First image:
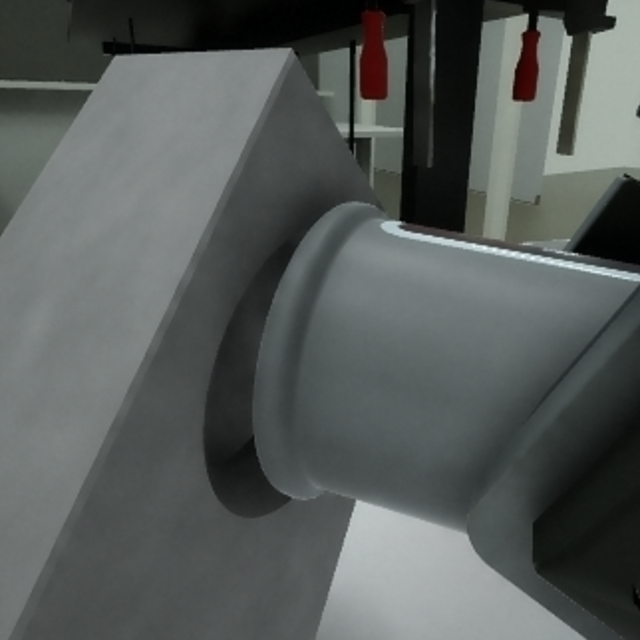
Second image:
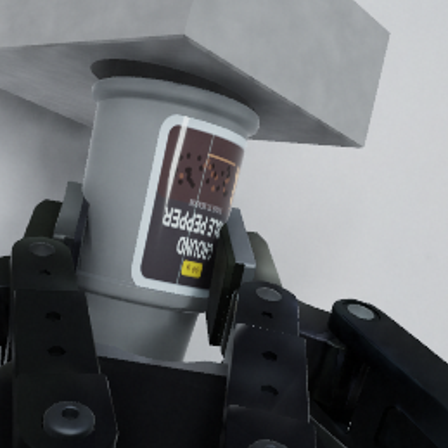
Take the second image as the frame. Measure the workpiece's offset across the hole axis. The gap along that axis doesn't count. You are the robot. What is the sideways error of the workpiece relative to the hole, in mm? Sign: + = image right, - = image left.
+2 mm
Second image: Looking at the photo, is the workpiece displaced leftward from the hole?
No
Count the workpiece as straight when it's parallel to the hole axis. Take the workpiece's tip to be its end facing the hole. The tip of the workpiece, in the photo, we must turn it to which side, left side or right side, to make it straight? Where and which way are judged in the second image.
right
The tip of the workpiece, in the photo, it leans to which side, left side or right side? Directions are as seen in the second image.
left
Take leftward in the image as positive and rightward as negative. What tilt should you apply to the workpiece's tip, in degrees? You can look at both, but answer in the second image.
-3.1°
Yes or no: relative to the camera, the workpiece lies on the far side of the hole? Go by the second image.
No
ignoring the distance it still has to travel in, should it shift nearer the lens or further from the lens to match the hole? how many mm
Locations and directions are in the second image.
further from the lens, 4 mm
